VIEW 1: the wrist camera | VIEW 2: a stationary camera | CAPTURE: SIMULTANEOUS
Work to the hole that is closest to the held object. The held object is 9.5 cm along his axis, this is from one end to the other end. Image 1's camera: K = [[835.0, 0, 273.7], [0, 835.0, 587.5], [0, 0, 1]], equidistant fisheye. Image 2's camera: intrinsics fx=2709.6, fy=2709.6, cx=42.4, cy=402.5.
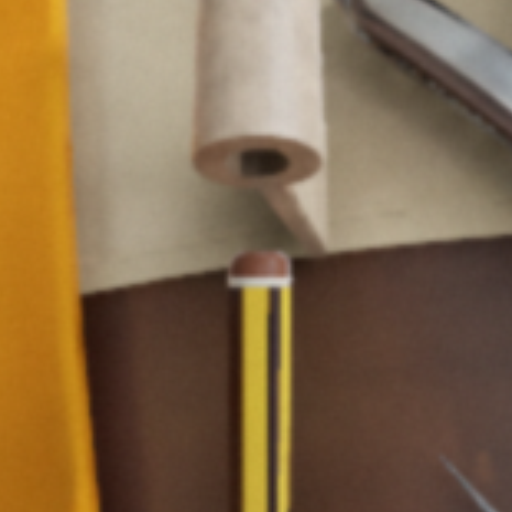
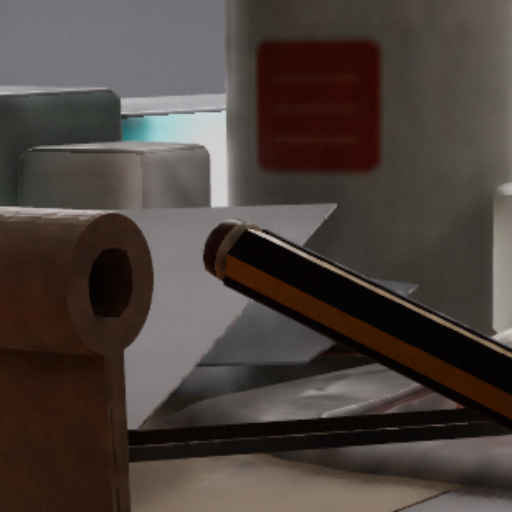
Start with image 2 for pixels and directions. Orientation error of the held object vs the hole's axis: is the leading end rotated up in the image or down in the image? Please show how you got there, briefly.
Leading end at (217,243)
30 mm back along its center line: (442,354)
If it were straight, that would be at (468,255)
The difference has a component of 100.4 px down in the image
At about 10.25 px/mm, that's 100.4 / 10.25 = 9.8 mm
Its tail end leans asin(9.8 / 30) = 19° that way, so its leading end points up in the image
So: up
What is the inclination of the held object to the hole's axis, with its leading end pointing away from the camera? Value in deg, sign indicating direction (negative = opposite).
2
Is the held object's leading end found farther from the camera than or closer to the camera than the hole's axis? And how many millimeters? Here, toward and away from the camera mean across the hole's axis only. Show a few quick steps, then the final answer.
Image 2: leading end at (217,243), hole at (110,284)
Image 1: leading end at (260,250), hole at (257,163)
Let g be the gap along the axis, d the offset away from image 2's camera, and s the offset downward in image 2
s ≈ -5.0 mm
In image 2 it looks 10.8 mm out along the axis: 0.79 g + 0.61 d + 0.01 s = 10.8
In image 1 it looks 0.3 mm across the axis (right is positive): 1.0 d + 0.07 s = 0.3
Solving: g = 13.2 mm, d = 0.6 mm
So: farther, 0.6 mm
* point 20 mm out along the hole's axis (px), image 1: (257,321)
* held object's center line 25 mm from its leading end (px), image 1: (258,469)
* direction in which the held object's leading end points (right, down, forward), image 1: [0.01, -0.92, -0.39]
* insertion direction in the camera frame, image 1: [0.00, -1.00, -0.06]
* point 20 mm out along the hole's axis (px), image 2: (264,293)
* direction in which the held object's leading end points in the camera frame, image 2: [-0.70, -0.40, 0.60]
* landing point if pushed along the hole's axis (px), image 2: (117,238)
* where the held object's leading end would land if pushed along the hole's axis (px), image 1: (260,145)
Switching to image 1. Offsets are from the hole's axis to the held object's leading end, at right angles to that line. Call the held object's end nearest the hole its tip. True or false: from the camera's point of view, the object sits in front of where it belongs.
True
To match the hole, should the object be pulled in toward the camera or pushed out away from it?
Pushed out
